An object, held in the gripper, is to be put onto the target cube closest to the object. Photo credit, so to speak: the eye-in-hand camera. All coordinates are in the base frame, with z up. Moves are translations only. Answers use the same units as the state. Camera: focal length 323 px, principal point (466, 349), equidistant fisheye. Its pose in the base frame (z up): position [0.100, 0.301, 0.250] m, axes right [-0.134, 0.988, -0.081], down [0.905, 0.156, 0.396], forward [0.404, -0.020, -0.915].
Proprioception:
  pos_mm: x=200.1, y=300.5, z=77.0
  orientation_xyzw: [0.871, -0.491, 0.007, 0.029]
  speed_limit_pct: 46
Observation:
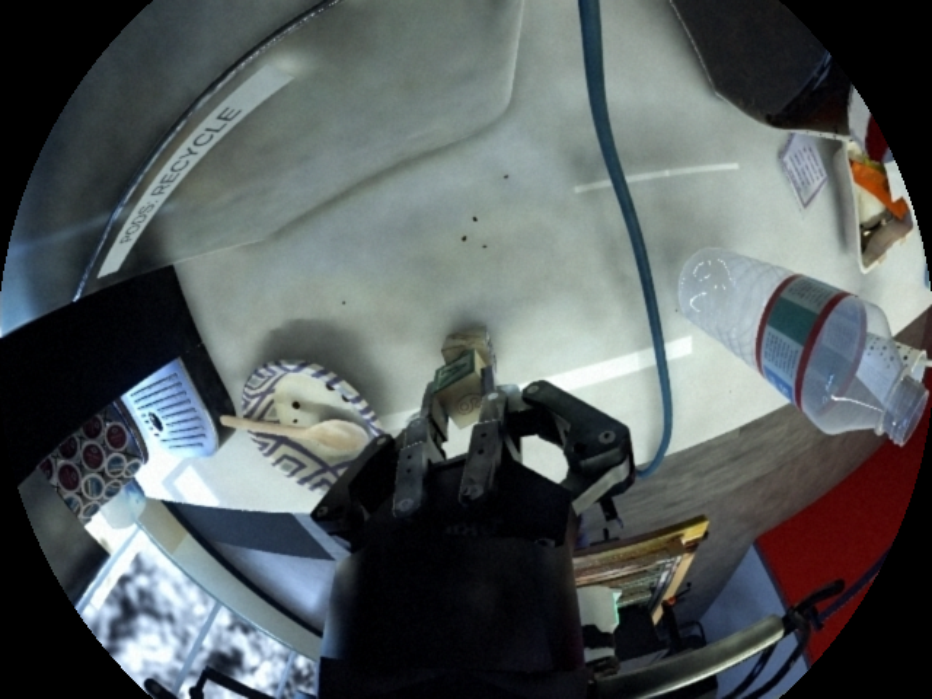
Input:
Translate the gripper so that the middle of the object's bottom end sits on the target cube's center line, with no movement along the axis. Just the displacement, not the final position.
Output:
x=-5.8, y=0.2, z=0.0
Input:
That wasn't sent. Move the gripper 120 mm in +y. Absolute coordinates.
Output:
x=200.1, y=420.5, z=77.0
